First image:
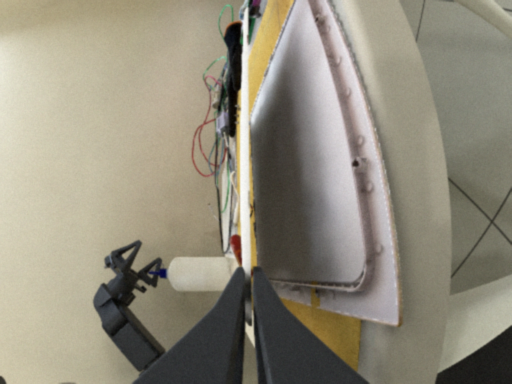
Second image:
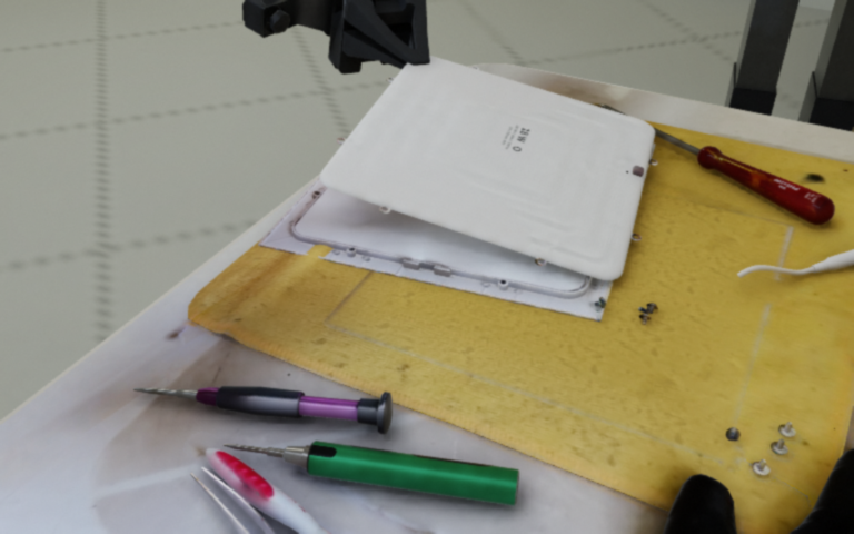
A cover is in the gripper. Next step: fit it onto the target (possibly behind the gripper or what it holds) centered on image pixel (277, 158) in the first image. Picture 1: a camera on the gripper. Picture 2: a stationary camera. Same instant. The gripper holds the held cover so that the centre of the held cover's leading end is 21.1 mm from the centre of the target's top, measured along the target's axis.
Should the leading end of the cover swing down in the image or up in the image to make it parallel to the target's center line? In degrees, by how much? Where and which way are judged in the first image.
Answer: down, 2 deg
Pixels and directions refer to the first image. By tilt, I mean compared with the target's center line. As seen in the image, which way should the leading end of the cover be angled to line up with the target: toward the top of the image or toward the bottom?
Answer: bottom
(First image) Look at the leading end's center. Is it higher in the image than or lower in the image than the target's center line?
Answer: lower
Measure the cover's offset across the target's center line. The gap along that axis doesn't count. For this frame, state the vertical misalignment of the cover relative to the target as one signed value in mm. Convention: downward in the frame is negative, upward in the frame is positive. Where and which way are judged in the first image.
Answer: -18.2 mm
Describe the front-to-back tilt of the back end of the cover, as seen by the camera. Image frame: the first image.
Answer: Leaning away from the camera
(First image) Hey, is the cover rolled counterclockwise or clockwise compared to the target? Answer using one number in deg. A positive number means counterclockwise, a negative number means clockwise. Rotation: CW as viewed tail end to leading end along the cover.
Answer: 1
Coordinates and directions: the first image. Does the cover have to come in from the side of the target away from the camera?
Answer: Yes
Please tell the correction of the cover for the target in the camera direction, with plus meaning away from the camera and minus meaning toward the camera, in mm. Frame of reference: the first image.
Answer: -7.8 mm
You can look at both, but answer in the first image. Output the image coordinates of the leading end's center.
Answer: [248, 180]
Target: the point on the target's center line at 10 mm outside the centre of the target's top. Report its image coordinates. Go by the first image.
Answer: [264, 157]
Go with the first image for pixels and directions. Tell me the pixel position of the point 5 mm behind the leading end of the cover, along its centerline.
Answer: [242, 180]
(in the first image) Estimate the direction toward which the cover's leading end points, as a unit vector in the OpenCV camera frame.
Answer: [1.00, -0.01, 0.03]
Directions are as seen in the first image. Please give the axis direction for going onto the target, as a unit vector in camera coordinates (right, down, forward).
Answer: [0.98, 0.01, 0.21]
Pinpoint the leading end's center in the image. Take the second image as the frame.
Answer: [502, 152]
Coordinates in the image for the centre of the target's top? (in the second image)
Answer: [476, 185]
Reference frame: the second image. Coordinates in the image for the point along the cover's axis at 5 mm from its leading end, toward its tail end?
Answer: [504, 146]
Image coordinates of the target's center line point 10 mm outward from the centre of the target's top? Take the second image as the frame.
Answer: [476, 173]
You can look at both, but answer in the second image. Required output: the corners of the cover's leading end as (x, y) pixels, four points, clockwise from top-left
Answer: [411, 47], [667, 126], [627, 296], [300, 185]
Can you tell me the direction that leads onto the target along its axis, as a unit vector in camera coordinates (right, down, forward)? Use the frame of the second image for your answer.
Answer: [0.00, 0.80, 0.60]
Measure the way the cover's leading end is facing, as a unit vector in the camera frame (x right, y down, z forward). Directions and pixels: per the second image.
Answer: [-0.15, 0.73, 0.67]
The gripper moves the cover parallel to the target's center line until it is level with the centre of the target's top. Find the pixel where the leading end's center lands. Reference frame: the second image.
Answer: [501, 179]
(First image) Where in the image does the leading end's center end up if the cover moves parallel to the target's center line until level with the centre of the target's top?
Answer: [273, 180]
